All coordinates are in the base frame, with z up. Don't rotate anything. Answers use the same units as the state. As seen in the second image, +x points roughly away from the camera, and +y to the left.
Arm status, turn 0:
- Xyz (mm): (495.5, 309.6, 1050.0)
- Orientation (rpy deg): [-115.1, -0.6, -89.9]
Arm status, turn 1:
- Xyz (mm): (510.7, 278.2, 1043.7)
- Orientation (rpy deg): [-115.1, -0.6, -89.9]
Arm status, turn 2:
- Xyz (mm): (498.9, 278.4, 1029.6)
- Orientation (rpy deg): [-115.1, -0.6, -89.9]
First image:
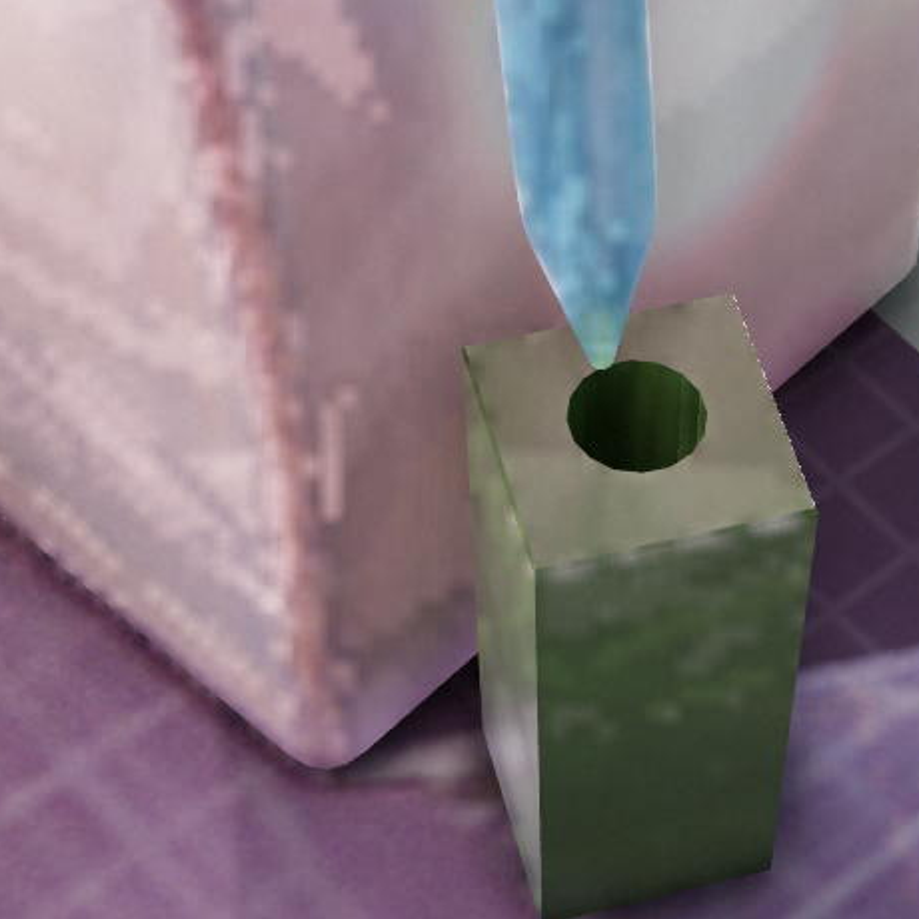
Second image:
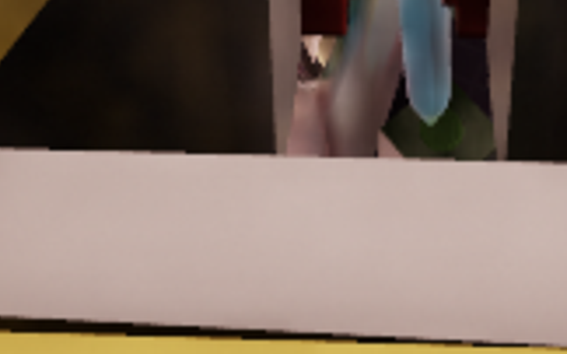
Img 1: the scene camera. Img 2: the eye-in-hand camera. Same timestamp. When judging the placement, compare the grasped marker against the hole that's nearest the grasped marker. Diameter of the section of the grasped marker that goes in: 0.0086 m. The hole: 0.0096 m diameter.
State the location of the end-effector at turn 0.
(495.5, 309.6, 1050.0)

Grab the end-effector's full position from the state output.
(498.9, 278.4, 1029.6)

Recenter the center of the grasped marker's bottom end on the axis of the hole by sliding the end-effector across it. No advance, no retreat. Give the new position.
(499.3, 275.8, 1029.6)

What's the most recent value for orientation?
[-115.1, -0.6, -89.9]
